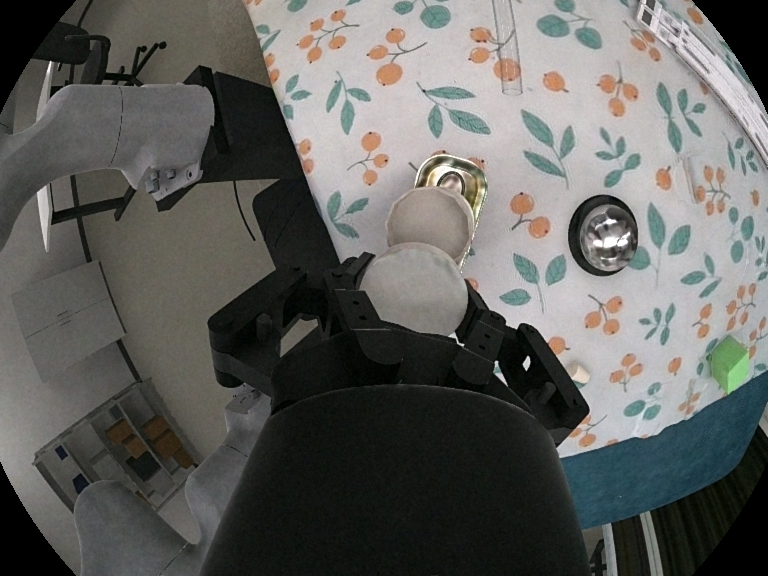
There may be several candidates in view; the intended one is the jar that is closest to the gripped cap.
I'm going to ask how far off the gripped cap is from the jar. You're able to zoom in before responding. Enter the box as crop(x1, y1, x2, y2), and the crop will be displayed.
crop(300, 150, 560, 410)
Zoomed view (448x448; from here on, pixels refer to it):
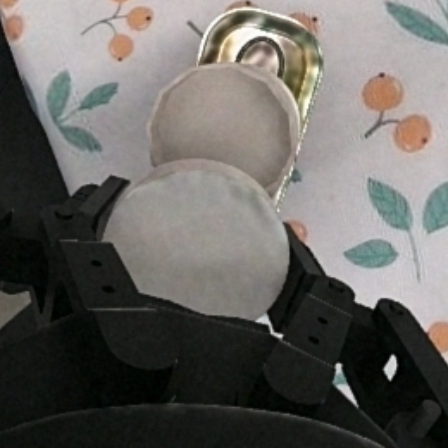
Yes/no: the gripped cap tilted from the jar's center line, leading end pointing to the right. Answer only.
no
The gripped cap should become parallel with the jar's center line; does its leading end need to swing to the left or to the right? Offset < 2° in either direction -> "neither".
right
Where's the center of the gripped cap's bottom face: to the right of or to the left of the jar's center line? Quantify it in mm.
left, 4 mm
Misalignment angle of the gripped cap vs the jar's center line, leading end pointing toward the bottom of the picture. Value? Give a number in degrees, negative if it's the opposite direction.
-3
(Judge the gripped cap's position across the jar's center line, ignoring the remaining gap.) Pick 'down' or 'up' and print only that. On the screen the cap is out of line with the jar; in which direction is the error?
down
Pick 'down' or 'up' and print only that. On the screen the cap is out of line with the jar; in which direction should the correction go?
up
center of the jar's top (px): (219, 139)
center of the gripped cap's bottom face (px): (194, 246)
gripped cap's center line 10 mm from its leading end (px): (195, 259)
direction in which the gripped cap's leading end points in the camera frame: [0.07, -0.38, 0.92]
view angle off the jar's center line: 13°
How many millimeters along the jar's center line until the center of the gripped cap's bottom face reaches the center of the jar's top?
Unclear from nearly end-on: roughly 2 to 19 mm. A side view would settle it.
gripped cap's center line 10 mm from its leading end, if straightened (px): (186, 257)
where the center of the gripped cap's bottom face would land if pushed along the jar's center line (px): (204, 231)
